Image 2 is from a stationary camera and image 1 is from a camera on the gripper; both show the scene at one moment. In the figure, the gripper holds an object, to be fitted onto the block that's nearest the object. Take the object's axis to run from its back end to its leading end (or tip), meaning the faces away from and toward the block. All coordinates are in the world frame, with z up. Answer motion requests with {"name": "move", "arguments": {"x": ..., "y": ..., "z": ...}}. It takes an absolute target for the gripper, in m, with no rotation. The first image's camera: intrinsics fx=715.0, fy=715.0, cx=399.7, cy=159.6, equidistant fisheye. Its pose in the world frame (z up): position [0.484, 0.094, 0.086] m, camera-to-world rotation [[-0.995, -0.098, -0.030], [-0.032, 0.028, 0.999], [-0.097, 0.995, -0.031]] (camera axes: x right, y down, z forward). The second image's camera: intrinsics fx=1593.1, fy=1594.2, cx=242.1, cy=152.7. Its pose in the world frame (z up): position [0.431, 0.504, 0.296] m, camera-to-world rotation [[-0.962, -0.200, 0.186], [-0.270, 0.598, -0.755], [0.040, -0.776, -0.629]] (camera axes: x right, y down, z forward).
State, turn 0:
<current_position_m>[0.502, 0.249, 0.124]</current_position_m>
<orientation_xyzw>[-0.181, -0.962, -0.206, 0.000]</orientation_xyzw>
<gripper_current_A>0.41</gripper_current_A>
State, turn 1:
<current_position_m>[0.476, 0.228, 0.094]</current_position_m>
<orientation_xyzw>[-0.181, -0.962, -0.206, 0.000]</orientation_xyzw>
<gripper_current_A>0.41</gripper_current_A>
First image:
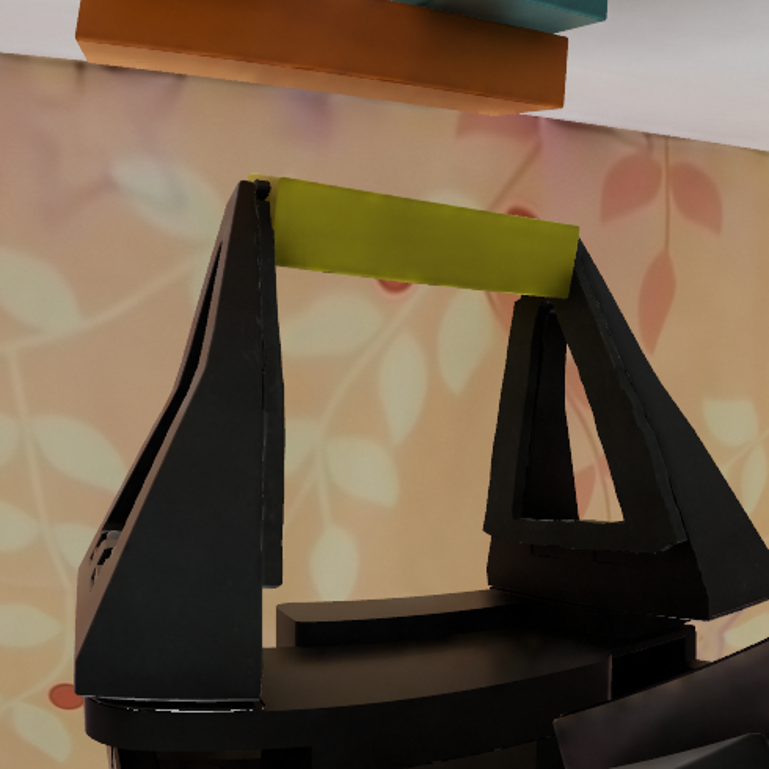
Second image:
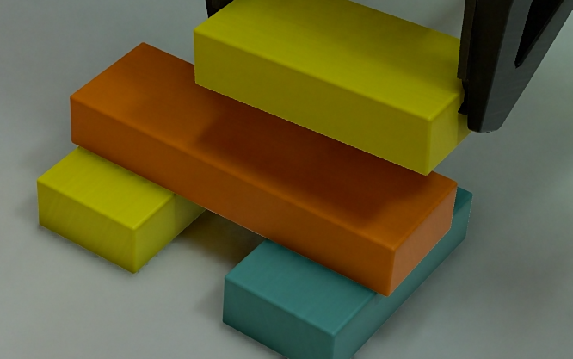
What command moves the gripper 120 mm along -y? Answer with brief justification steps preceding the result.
Now at [0.476, 0.228, 0.094]
Move by [0.000, -0.120, 0.000]
x: 0.476 + 0.000 = 0.476
y: 0.228 - 0.120 = 0.108
z: 0.094 + 0.000 = 0.094
Answer: {"name": "move", "arguments": {"x": 0.476, "y": 0.108, "z": 0.094}}
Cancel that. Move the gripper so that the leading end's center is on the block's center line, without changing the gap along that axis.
{"name": "move", "arguments": {"x": 0.495, "y": 0.223, "z": 0.094}}
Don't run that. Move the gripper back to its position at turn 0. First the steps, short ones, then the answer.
Now at [0.476, 0.228, 0.094]
Move by [0.026, 0.021, 0.030]
x: 0.476 + 0.026 = 0.502
y: 0.228 + 0.021 = 0.249
z: 0.094 + 0.030 = 0.124
Answer: {"name": "move", "arguments": {"x": 0.502, "y": 0.249, "z": 0.124}}
